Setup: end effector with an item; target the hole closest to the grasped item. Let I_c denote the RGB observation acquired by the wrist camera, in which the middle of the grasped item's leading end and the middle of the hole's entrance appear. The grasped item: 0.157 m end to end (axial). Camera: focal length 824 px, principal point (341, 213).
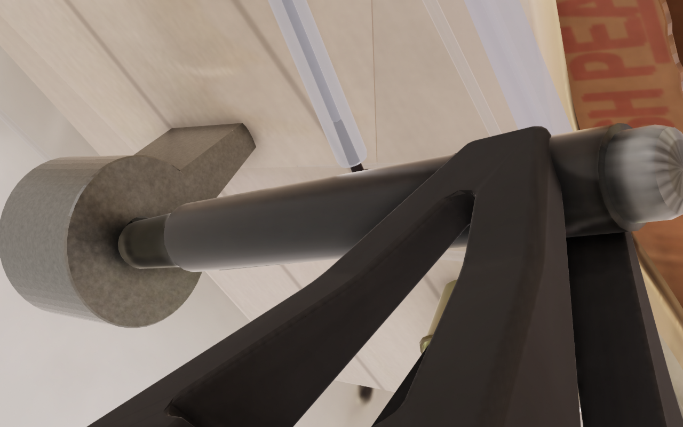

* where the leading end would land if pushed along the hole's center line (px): (132, 245)
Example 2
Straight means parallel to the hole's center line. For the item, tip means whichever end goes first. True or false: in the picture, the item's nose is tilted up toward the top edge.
False
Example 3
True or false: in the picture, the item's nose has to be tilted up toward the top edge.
True
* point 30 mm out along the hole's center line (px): (215, 248)
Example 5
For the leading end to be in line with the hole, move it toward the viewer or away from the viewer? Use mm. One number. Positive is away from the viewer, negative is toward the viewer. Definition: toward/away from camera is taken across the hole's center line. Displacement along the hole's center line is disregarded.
3.3
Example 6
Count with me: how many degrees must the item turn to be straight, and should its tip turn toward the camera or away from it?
11 degrees, toward the camera.
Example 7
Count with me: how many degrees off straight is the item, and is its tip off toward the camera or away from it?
11 degrees, away from the camera.
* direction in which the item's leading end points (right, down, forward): [-0.64, 0.09, 0.77]
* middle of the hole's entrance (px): (143, 241)
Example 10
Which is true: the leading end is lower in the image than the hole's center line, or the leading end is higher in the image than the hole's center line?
lower
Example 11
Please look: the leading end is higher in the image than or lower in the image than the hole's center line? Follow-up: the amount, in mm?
1.3 mm lower
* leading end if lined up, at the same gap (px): (146, 242)
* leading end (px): (135, 245)
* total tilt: 12 deg
